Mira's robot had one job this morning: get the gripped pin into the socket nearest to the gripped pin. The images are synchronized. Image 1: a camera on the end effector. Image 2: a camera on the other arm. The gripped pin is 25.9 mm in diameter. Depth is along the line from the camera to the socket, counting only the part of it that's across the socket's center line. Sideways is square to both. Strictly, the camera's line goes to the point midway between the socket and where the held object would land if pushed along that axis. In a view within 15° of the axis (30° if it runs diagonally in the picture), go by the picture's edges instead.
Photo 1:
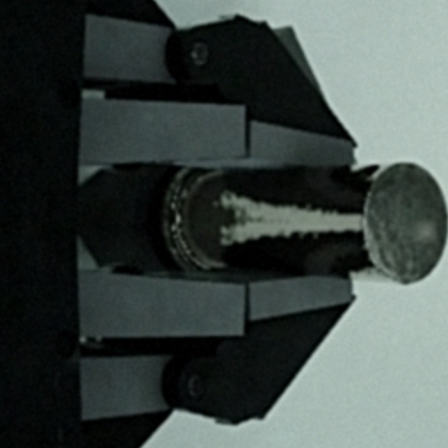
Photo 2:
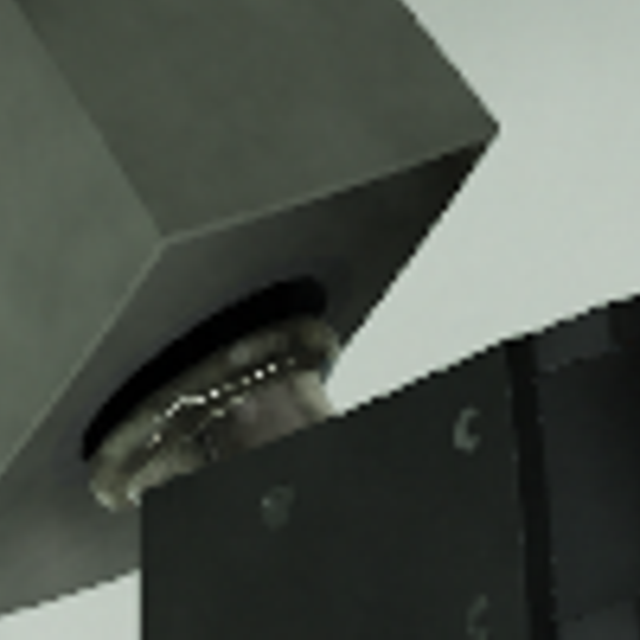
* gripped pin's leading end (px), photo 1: [208, 218]
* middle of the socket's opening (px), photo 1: [201, 219]
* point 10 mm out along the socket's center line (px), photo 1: [222, 222]
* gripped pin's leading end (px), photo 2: [205, 396]
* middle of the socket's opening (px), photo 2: [206, 376]
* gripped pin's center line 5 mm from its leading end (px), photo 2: [226, 438]
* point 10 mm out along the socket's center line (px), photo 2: [251, 456]
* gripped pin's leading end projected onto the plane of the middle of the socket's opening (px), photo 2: [198, 384]
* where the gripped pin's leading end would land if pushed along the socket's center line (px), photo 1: [205, 217]
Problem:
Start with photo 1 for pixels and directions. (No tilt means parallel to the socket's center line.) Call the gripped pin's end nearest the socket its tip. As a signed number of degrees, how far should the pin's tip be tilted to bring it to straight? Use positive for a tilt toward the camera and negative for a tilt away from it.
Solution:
-2°
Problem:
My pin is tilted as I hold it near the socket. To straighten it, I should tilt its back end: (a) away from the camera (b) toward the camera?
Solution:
b
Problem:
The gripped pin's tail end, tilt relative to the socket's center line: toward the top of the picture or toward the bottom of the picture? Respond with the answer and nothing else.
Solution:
up
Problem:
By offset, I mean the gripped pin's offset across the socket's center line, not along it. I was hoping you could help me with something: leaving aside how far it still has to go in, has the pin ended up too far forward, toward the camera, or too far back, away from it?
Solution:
back
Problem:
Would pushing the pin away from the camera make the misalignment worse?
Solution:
Yes
